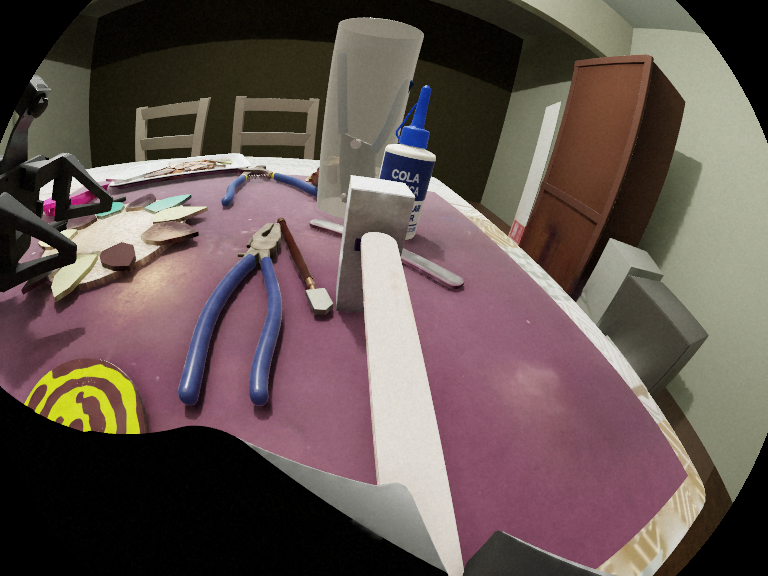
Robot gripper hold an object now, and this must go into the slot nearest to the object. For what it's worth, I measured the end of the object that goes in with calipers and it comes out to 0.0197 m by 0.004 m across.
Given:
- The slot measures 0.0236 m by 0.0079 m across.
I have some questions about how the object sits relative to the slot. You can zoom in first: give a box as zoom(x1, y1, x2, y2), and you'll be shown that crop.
zoom(260, 190, 430, 360)
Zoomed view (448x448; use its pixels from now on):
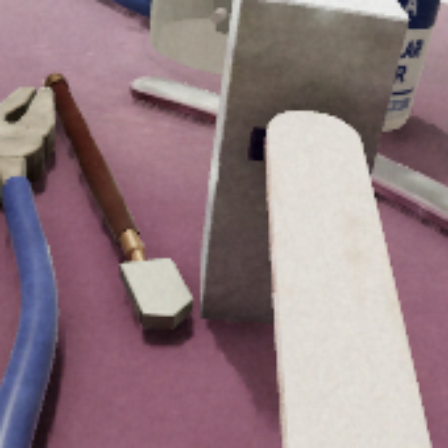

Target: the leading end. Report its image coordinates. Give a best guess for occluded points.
(310, 118)

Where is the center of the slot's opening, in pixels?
(303, 149)

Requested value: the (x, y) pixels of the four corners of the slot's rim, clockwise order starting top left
(256, 128), (356, 140), (349, 169), (251, 158)

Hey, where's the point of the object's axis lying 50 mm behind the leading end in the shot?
(332, 278)

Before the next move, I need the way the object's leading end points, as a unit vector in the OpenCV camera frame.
[-0.09, -0.66, 0.74]

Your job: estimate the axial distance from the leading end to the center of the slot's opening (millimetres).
9.4 mm

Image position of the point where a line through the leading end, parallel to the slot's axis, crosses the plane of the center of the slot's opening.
(305, 101)

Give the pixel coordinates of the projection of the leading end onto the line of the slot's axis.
(307, 168)

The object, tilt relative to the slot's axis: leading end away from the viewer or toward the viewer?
toward

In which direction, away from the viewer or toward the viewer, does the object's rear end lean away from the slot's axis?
away

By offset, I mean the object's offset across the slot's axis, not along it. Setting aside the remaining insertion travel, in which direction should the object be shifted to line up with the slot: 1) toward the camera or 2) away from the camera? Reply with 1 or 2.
2

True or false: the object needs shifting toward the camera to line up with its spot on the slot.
False

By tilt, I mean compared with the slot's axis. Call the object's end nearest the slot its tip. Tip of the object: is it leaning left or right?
Right.
